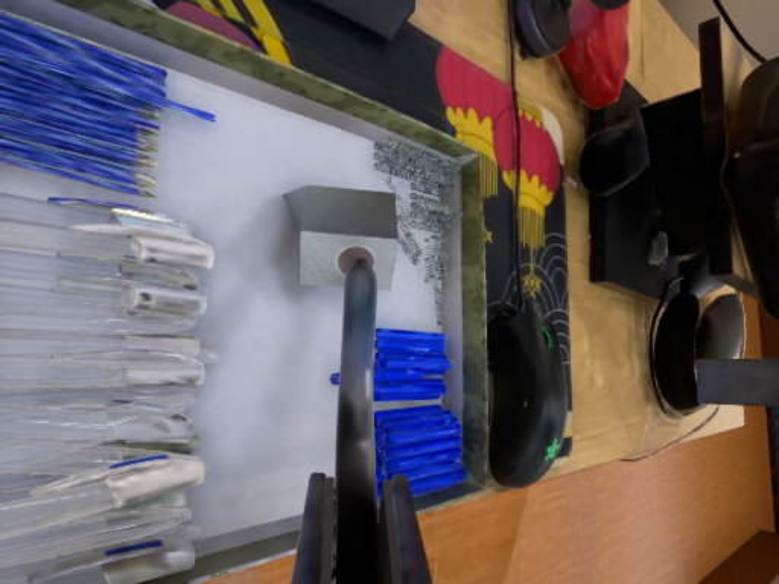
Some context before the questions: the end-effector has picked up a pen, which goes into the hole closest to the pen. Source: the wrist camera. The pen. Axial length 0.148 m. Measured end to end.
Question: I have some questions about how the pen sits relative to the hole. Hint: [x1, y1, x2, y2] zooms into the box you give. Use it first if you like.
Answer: [290, 190, 460, 360]
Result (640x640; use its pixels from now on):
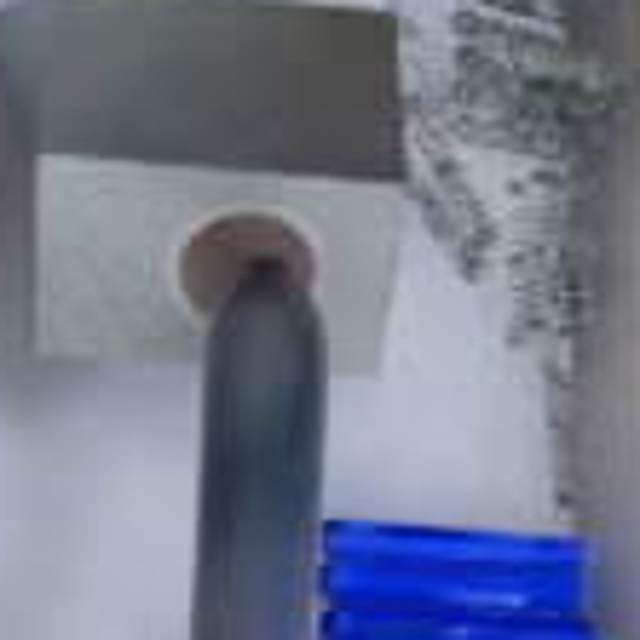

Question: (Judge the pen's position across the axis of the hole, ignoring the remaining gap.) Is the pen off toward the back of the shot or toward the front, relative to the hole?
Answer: Toward the front

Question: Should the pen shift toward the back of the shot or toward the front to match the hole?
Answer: Toward the back

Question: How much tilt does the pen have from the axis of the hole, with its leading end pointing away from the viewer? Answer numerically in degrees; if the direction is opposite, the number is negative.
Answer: -9

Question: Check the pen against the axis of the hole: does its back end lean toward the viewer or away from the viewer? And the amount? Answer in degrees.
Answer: 9 degrees away
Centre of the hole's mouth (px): (246, 271)
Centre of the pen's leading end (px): (266, 272)
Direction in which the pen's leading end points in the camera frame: [-0.02, -0.74, 0.67]
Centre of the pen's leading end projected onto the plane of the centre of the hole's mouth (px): (267, 222)
